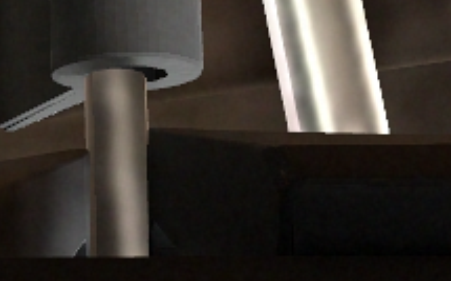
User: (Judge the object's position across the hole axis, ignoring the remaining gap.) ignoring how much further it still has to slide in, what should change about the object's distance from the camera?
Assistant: make it farther

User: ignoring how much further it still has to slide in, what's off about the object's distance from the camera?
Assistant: it's too close

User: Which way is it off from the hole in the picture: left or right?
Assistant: Left

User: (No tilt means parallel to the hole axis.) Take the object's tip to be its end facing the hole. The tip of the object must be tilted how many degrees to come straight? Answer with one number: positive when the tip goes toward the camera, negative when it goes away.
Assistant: +5°

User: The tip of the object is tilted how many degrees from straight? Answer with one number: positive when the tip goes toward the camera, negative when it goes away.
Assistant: -5°
